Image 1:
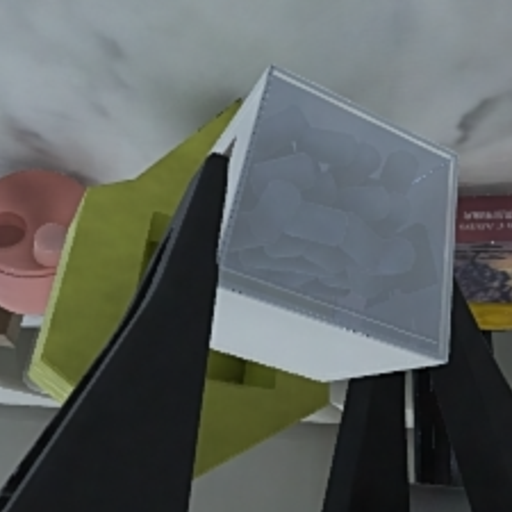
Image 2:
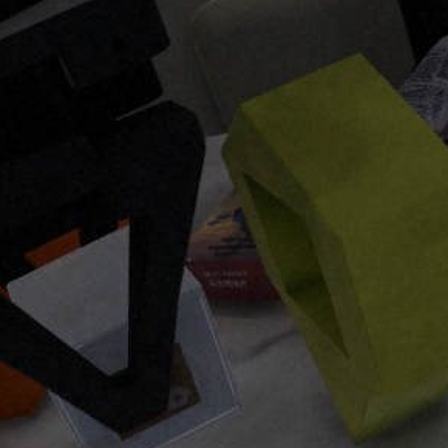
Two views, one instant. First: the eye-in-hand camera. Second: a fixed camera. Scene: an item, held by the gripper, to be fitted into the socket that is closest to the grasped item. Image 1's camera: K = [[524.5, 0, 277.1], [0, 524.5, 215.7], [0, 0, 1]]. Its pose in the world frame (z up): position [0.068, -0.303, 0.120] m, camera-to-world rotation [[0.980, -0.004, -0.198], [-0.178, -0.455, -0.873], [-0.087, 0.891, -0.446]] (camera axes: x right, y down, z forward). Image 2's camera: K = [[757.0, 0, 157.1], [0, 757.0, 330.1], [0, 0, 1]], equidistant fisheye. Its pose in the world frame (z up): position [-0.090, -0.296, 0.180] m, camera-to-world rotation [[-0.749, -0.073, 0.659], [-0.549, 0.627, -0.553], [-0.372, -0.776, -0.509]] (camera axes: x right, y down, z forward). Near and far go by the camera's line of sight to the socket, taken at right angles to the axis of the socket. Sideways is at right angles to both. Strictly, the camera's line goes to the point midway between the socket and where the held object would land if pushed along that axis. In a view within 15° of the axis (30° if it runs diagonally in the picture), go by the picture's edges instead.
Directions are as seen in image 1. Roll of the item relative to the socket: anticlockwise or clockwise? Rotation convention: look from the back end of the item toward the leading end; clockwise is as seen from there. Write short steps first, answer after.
Across its leading end, its midline runs from x=176, y=240 to x=337, y=297
Matched to the socket, that would run from x=174, y=250 to x=337, y=288
So it's rolled about 6° clockwise
Answer: clockwise

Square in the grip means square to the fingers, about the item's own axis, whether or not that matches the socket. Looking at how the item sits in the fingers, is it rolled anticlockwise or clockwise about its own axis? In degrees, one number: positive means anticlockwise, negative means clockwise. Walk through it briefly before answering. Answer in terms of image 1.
Across its leading end, its midline runs from x=176, y=240 to x=337, y=297
Square in the fingers, that would run from x=175, y=246 to x=337, y=291
So it's rolled about 4° clockwise
Answer: -4

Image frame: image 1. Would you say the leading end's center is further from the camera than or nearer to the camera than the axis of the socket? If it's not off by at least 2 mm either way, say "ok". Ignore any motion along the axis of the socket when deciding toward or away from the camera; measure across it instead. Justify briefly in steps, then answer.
Image 1: leading end at x=260, y=270, socket at x=213, y=299
Image 2: leading end at x=194, y=311, socket at x=294, y=261
Let g be the gap along the axis, d the offset away from image 1's camera, and s the offset downward in image 1
s ≈ 0.0 mm
In image 1 it looks 13.3 mm out along the axis: 0.43 g + 0.9 d = 13.3
In image 2 it looks 30.6 mm out along the axis: 0.97 g + 0.22 d + 0.04 s = 30.6
Solving: g = 31.6 mm, d = -0.3 mm
Answer: ok

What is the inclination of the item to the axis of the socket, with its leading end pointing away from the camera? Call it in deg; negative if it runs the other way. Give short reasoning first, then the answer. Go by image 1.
Leading end at x=260, y=270
30 mm back along its center line: x=320, y=231
If it were straight, that would be at x=328, y=228
The difference has a component of 8.5 px nearer to the camera
At about 3.94 px/mm, that's 8.5 / 3.94 = 2.2 mm
Its back end leans asin(2.2 / 30) = 4° that way, so its leading end points further from the camera
Answer: 4
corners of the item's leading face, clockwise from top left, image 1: x=201, y=163, x=348, y=223, x=323, y=383, x=148, y=330
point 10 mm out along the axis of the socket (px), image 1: x=227, y=291
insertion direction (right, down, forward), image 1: [-0.47, 0.36, 0.81]
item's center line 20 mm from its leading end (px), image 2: x=128, y=343
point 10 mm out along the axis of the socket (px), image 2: x=263, y=276
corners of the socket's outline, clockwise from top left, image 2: x=241, y=170, x=304, y=218, x=349, y=360, x=286, y=293
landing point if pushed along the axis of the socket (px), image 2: x=294, y=261
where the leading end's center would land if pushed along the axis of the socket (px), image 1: x=212, y=300
